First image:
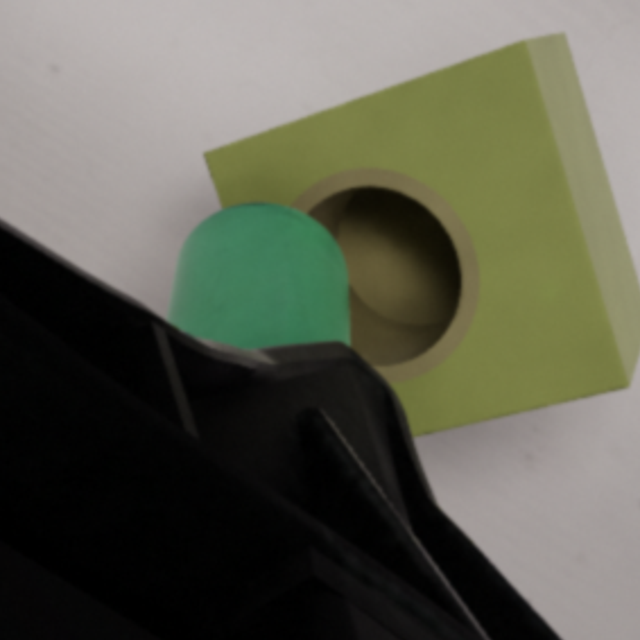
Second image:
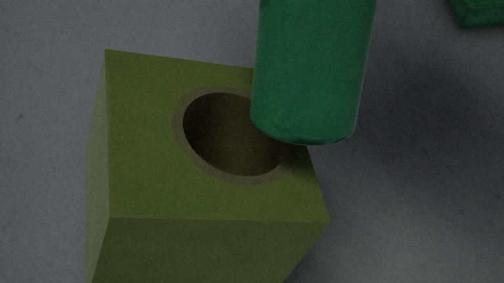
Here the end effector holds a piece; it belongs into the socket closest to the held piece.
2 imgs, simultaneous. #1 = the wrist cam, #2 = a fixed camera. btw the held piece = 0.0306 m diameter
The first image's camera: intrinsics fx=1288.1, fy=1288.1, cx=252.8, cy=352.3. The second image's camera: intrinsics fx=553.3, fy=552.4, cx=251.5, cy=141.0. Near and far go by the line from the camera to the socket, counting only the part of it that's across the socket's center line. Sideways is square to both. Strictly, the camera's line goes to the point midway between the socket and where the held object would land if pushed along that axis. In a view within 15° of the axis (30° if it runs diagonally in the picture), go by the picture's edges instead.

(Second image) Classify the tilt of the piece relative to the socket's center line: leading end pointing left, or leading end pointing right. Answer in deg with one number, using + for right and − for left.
20
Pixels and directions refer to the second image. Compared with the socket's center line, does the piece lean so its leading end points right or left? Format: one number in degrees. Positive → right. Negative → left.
20
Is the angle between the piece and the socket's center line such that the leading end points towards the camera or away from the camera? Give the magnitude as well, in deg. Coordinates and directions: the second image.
Towards, 16°
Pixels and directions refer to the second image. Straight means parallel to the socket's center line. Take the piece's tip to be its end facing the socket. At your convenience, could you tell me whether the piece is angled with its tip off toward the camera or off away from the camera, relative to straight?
Toward
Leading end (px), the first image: [261, 275]
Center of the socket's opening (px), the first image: [371, 278]
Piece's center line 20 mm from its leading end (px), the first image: [257, 339]
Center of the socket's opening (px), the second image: [235, 132]
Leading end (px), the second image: [301, 124]
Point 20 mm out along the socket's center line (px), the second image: [257, 85]
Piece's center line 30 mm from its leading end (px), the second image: [314, 20]
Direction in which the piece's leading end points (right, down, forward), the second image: [-0.08, 0.90, 0.44]
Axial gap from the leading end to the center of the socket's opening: 13.9 mm
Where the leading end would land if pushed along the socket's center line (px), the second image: [283, 154]
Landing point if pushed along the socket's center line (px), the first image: [287, 260]
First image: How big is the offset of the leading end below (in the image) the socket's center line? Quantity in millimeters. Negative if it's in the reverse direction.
-2.0
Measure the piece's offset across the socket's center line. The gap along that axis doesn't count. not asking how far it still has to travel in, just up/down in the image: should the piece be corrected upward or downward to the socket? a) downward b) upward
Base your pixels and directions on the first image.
a
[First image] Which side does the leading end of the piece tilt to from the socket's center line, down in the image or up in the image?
Up
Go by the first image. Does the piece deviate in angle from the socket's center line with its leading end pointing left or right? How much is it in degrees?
Left, 17°
